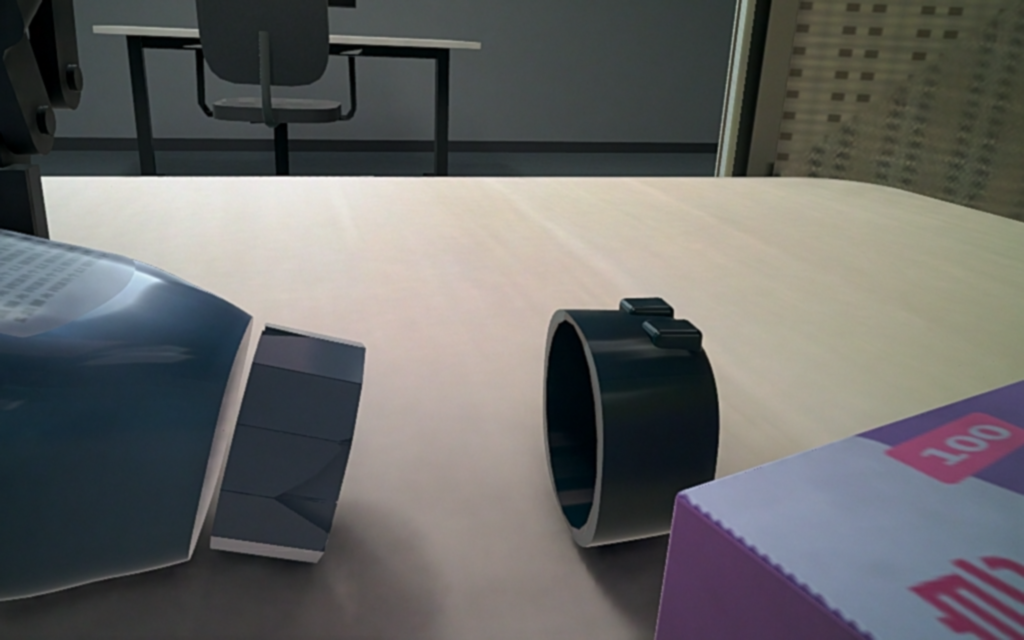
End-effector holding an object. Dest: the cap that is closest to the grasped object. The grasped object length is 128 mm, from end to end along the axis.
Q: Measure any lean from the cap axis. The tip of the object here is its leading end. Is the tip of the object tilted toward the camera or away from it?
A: away
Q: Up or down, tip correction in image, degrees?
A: Up 14°
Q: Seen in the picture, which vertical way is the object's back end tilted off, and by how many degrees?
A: Up, 14°
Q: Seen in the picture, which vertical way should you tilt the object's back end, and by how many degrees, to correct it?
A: Down, 14°
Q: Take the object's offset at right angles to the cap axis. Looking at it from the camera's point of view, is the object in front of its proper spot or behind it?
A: behind
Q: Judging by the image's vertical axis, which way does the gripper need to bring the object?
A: Up
